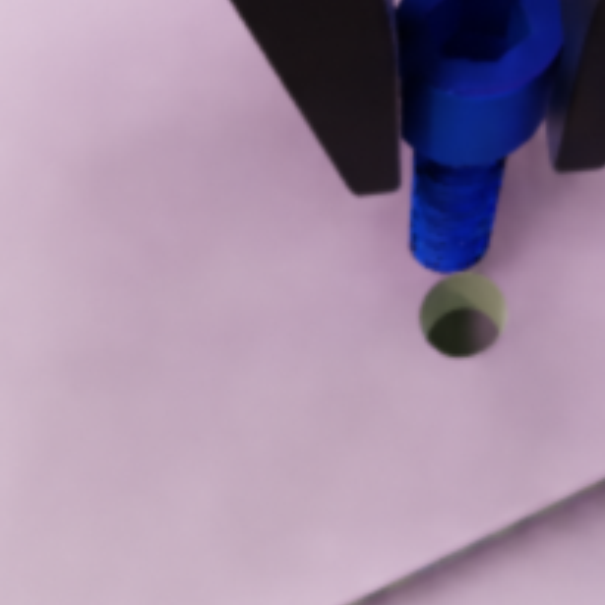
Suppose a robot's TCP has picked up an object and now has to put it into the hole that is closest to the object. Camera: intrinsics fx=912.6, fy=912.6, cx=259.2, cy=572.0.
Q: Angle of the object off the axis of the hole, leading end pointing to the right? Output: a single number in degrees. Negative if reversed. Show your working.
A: Leading end at [448, 240]
20 mm back along its center line: [470, 98]
If it were straight, that would be at [444, 158]
The difference has a component of 29.0 px to the right
At about 12.51 px/mm, that's 29.0 / 12.51 = 2.3 mm
Its rear end leans asin(2.3 / 20) = 7° that way, so its leading end points to the left
So: -7
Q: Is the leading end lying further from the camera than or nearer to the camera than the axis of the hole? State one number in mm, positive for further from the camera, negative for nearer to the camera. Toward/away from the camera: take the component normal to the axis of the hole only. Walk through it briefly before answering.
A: Leading end at [448, 240], hole at [462, 315]
Gap along the axis ≈ 4.1 mm
Pushed straight in, it lands at [449, 253]
Its miss has a component of 62.6 px further from the camera
Scale that way ≈ 9.26 px/mm
Offset = 62.6 / 9.26 = 6.8 mm
So: 6.8
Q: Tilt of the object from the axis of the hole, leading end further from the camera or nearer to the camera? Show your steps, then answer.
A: Leading end at [448, 240]
20 mm back along its center line: [470, 98]
If it were straight, that would be at [444, 158]
The difference has a component of 59.2 px further from the camera
At about 12.14 px/mm, that's 59.2 / 12.14 = 4.9 mm
Its rear end leans asin(4.9 / 20) = 14° that way, so its leading end points nearer to the camera
So: nearer
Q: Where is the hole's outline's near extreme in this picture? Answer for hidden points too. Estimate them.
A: [464, 357]
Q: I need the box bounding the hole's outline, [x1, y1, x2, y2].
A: [420, 273, 505, 357]
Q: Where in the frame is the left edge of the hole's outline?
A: [420, 319]
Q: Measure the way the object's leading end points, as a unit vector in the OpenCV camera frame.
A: [0.11, 0.24, 0.97]
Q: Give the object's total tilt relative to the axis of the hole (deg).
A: 16 degrees
